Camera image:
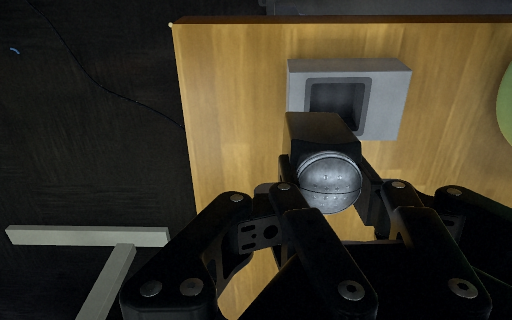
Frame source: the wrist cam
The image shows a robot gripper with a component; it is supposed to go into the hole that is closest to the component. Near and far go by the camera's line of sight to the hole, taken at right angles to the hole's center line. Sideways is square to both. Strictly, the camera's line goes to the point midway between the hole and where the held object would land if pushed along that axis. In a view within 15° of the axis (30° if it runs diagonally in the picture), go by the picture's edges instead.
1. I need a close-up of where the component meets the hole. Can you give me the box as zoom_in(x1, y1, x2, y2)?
zoom_in(210, 40, 410, 240)
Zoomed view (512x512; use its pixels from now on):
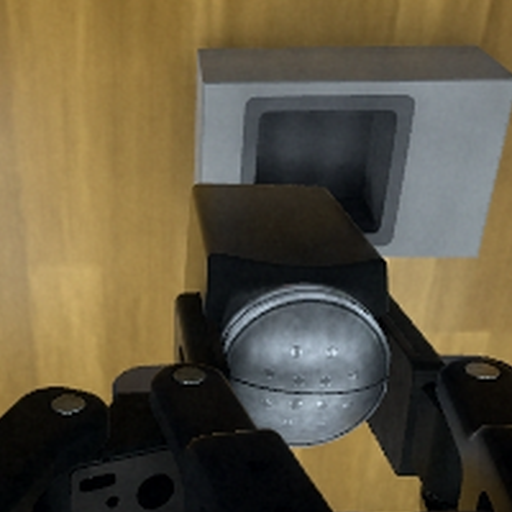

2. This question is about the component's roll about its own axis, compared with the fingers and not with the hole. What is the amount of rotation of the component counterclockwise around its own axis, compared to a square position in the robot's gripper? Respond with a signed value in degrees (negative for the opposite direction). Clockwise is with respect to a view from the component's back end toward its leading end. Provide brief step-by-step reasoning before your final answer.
Across its leading end, its midline runs from [186, 246] to [320, 250]
Square in the fingers, that would run from [186, 249] to [320, 248]
So it's rolled about 2° clockwise
Answer: -2

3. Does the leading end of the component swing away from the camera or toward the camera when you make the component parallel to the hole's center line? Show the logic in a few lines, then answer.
If it were straight, the component would be seen about 28° from end-on
It's seen about 22° from end-on
Its back end leans 28 - 22 = 6° toward the camera, so its leading end points away from the camera
Answer: Toward

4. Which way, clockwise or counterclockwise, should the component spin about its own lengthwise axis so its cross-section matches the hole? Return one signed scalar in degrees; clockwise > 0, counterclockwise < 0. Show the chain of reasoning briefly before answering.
Across its leading end, its midline runs from [186, 246] to [320, 250]
Matched to the hole, that would run from [186, 249] to [321, 247]
So it's rolled about 3° clockwise
Answer: -3
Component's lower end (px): [253, 248]
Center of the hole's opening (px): [321, 175]
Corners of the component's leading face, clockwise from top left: [190, 180], [329, 185], [312, 311], [182, 307]
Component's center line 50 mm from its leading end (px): [288, 337]
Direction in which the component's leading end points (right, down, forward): [0.01, -0.41, 0.91]
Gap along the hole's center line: 45.4 mm
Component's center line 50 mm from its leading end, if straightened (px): [277, 366]
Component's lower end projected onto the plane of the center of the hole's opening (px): [238, 176]
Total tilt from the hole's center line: 8°
